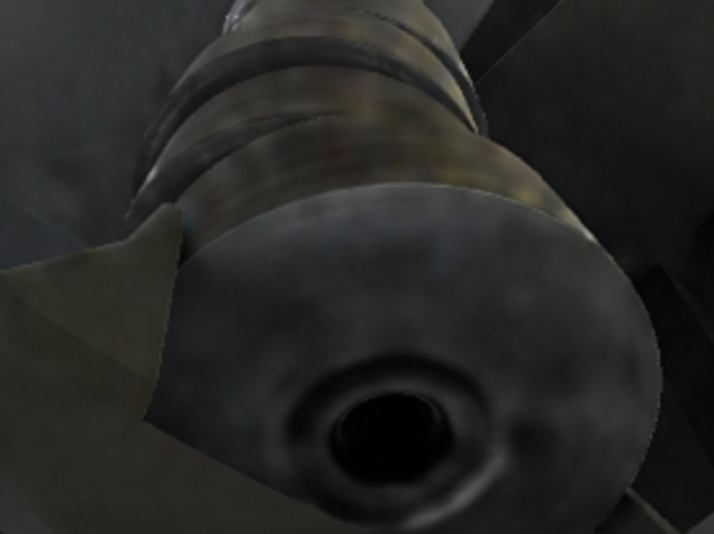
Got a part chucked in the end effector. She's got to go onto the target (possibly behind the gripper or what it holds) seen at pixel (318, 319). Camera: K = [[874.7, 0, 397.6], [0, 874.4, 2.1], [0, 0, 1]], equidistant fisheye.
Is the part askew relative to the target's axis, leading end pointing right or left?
left
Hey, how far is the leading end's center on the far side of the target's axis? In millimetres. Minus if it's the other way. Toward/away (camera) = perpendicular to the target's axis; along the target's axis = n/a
-4.2
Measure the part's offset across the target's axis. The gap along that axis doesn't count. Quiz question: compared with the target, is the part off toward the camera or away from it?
Toward it
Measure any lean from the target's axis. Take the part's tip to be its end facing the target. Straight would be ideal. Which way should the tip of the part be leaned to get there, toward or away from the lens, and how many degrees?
Toward the lens, 2°
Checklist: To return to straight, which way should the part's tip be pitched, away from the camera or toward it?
The tip should be pitched 2° toward the camera.
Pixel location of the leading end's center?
(366, 331)
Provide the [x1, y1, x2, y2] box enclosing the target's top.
[106, 115, 533, 477]
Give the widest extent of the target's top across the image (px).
428
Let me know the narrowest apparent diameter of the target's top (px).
361
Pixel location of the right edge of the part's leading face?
(586, 320)
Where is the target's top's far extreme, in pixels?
(317, 478)
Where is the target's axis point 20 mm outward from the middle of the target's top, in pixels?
(315, 370)
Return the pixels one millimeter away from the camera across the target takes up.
3.7
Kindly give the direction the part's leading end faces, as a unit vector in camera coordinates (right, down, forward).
[-0.14, -0.15, 0.98]
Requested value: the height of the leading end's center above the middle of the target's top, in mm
11.0
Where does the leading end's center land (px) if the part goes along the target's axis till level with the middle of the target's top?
(366, 305)
